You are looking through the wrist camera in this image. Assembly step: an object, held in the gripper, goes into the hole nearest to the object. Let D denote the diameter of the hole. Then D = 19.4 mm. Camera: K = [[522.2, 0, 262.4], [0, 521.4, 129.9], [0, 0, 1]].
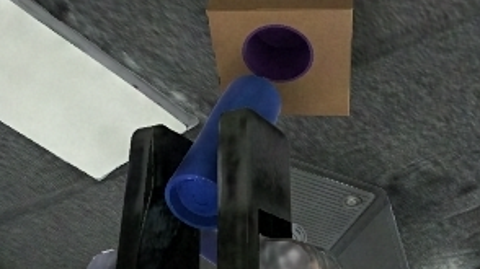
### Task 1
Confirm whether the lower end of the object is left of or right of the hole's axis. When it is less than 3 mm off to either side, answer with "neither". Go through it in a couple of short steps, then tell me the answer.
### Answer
Leading end at [253, 100], hole at [277, 54]
Gap along the axis ≈ 14.1 mm
Pushed straight in, it lands at [259, 69]
Its miss has a component of 15.2 px left
Scale that way ≈ 3.33 px/mm
Offset = 15.2 / 3.33 = 4.6 mm
=> left
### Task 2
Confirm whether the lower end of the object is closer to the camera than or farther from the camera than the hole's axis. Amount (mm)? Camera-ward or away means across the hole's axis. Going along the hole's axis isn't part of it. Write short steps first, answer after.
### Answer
Leading end at [253, 100], hole at [277, 54]
Gap along the axis ≈ 14.1 mm
Pushed straight in, it lands at [259, 69]
Its miss has a component of 18.1 px farther from the camera
Scale that way ≈ 2.63 px/mm
Offset = 18.1 / 2.63 = 6.9 mm
=> farther, 6.9 mm
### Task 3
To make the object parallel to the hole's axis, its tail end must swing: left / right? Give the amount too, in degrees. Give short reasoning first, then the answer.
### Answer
Leading end at [253, 100]
30 mm back along its center line: [219, 163]
If it were straight, that would be at [237, 181]
The difference has a component of 20.2 px left
At about 4.12 px/mm, that's 20.2 / 4.12 = 4.9 mm
Its tail end leans asin(4.9 / 30) = 9° that way, so its leading end points right
=> right, 9 degrees
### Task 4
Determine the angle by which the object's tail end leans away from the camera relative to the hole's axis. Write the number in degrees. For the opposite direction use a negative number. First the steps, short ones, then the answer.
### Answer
Leading end at [253, 100]
30 mm back along its center line: [219, 163]
If it were straight, that would be at [237, 181]
The difference has a component of 12.5 px closer to the camera
At about 2.6 px/mm, that's 12.5 / 2.6 = 4.8 mm
Its tail end leans asin(4.8 / 30) = 9° that way, so its leading end points farther from the camera
=> -9
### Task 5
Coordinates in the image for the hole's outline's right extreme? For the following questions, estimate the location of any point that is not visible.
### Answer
[309, 60]
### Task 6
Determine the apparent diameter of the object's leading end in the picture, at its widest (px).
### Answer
58 px
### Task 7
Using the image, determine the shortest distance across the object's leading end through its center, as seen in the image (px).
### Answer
48 px
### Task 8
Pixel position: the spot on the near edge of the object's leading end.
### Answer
[258, 76]
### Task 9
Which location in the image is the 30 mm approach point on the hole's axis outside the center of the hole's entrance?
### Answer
[266, 125]
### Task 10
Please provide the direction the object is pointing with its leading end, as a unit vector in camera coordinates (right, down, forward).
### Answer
[0.26, -0.55, 0.80]
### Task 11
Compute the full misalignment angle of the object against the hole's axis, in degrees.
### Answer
13 degrees
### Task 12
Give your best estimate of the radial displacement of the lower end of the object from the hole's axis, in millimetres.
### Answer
8.2 mm
